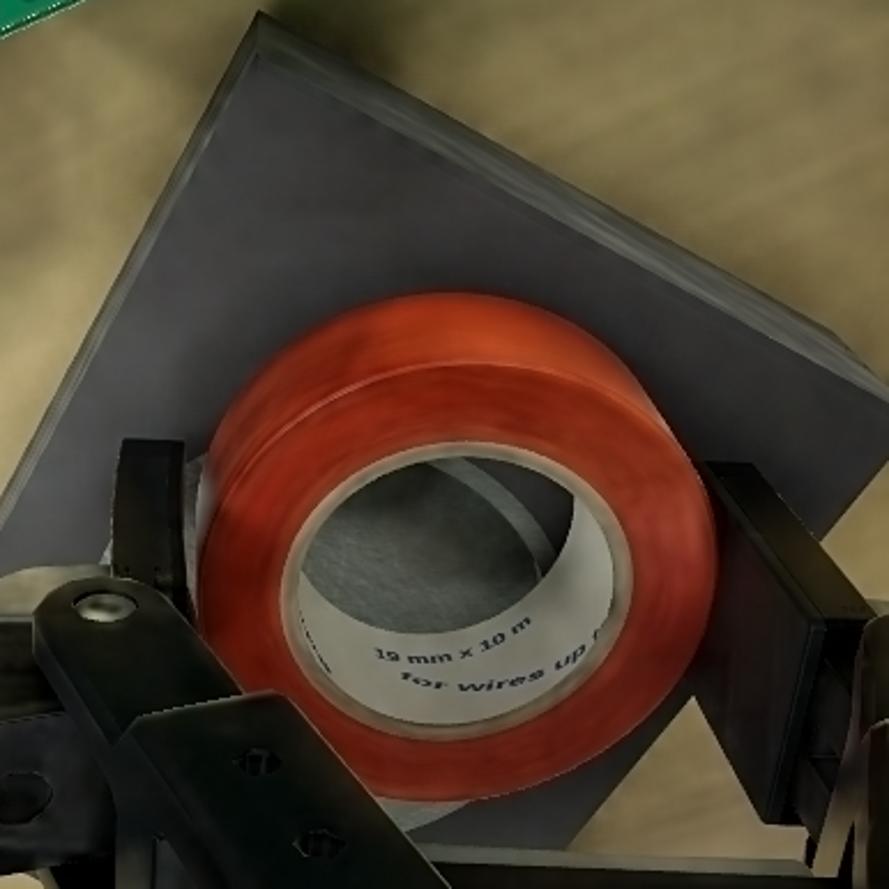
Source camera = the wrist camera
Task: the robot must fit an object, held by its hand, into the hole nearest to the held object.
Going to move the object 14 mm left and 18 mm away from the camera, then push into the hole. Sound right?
No. Swing the object's rear end 2° toward the camera, pivoting on its leading end. Then make that move, and push it straight in.

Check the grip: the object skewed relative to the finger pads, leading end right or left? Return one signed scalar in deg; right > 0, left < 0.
0

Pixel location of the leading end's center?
(430, 513)

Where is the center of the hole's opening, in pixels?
(324, 649)

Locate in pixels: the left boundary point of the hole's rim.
(105, 674)

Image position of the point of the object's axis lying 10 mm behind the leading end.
(442, 556)

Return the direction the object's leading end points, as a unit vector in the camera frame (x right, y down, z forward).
[0.03, -0.47, 0.88]

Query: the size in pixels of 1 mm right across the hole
8.3

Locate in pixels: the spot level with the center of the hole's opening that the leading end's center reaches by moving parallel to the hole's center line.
(428, 503)

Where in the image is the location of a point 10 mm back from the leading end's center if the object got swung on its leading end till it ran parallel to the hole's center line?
(439, 554)

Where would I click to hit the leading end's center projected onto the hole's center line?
(325, 660)

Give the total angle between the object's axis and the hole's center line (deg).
3°
